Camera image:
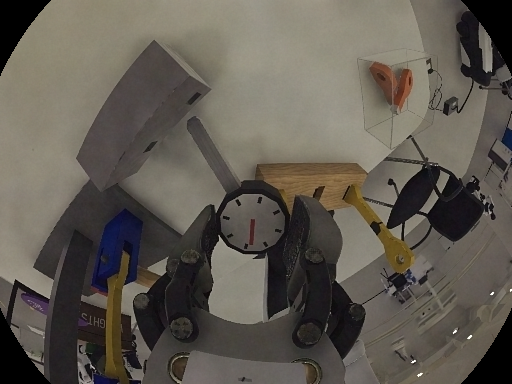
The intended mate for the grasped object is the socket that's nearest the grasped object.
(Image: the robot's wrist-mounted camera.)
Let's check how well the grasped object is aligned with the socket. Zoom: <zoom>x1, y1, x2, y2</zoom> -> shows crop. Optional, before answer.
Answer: <zoom>140, 70, 240, 170</zoom>
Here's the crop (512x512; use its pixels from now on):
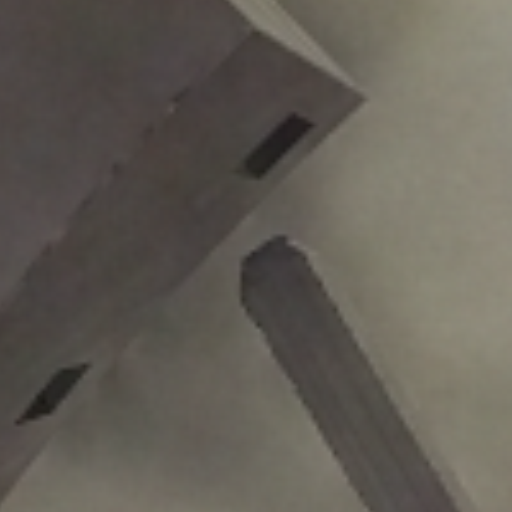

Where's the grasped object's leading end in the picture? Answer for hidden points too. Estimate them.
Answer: (265, 248)

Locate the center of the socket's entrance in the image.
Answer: (274, 147)

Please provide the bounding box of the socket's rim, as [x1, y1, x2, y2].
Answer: [230, 112, 316, 180]

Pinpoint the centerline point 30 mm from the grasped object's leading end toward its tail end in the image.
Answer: (396, 464)

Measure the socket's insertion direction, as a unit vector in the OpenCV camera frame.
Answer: [-0.65, -0.71, -0.26]

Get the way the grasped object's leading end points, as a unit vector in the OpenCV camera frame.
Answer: [-0.50, -0.83, -0.25]

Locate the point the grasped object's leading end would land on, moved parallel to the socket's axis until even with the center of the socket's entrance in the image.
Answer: (222, 201)

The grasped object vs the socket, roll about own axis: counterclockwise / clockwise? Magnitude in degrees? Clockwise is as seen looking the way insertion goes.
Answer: Can't tell exactly from this view: probably between 27 deg clockwise and 4 deg counterclockwise. I'd look again from closer, or from another side.

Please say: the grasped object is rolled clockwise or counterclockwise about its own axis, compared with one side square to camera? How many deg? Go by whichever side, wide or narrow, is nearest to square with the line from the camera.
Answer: Hard to tell from this view: probably between 6 deg counterclockwise and 37 deg counterclockwise. I'd look again from closer, or from another side.

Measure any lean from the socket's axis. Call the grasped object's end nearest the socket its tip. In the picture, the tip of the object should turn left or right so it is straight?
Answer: left

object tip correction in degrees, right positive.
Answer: -11

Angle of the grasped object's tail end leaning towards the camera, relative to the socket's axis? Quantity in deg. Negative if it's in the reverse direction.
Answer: 1
